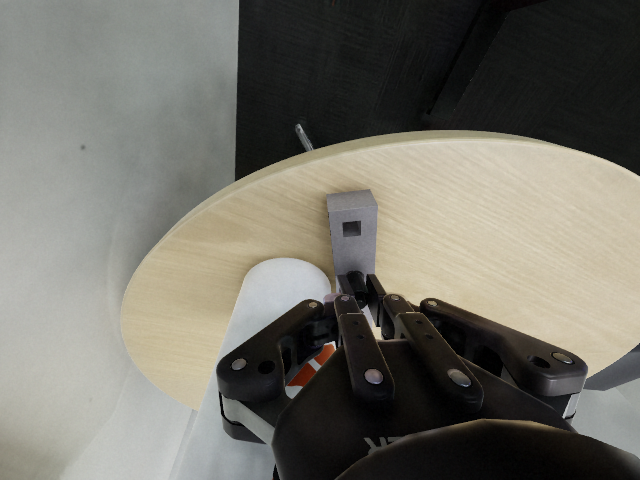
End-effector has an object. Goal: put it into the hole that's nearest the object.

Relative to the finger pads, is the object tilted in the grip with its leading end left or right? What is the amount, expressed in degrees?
0 deg
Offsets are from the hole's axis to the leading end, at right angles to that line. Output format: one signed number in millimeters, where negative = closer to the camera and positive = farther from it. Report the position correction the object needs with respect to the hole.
4.0
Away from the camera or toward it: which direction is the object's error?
Toward the camera.
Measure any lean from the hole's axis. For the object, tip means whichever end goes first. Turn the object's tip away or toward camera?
toward
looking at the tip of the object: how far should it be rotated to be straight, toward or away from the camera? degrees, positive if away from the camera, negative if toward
-7°
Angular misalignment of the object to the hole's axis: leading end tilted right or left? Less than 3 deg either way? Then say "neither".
neither
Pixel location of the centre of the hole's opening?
[353, 278]
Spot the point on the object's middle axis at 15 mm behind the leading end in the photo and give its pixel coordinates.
[356, 292]
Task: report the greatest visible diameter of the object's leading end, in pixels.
19 px
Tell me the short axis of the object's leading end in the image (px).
15 px
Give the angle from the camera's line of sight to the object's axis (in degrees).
41 deg
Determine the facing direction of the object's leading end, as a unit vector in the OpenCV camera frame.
[-0.02, -0.50, 0.87]
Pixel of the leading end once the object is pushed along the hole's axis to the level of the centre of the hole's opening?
[352, 275]
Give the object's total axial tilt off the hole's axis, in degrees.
7 deg
